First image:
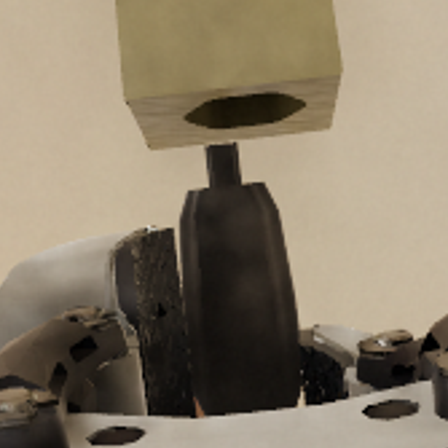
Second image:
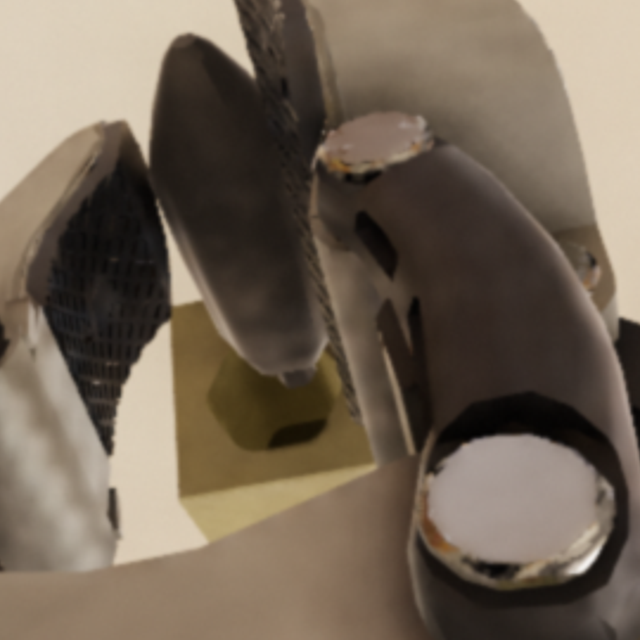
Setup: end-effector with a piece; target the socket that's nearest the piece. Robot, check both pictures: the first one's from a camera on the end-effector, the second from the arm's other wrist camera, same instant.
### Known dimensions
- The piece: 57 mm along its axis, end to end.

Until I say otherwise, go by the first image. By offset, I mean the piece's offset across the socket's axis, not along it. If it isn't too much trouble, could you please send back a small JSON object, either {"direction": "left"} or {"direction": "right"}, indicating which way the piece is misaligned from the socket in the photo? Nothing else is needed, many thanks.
{"direction": "left"}
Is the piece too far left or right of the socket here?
left
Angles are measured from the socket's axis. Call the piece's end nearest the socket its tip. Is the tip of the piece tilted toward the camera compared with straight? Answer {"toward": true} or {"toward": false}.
{"toward": true}
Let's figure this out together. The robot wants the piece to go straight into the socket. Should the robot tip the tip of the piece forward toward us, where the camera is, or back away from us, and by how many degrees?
Back away from us, 12 degrees.
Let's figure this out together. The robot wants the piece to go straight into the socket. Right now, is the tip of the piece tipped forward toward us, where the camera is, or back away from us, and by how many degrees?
Forward toward us, 12 degrees.
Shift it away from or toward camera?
Away
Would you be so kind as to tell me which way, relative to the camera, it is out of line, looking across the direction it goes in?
Toward the camera
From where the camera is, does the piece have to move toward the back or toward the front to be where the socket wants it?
back
